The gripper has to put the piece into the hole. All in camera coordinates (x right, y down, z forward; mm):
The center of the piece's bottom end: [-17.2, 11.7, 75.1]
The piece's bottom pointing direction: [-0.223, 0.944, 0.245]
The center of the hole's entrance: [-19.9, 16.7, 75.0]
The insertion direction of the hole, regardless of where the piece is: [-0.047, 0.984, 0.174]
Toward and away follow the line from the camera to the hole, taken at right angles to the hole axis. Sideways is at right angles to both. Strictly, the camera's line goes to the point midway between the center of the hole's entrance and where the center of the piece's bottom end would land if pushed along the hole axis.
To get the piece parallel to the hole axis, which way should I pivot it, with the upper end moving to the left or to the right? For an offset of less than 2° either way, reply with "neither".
left
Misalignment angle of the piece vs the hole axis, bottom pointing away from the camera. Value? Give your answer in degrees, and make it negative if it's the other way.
+7
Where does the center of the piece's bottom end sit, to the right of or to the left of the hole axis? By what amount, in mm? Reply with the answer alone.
3 mm right
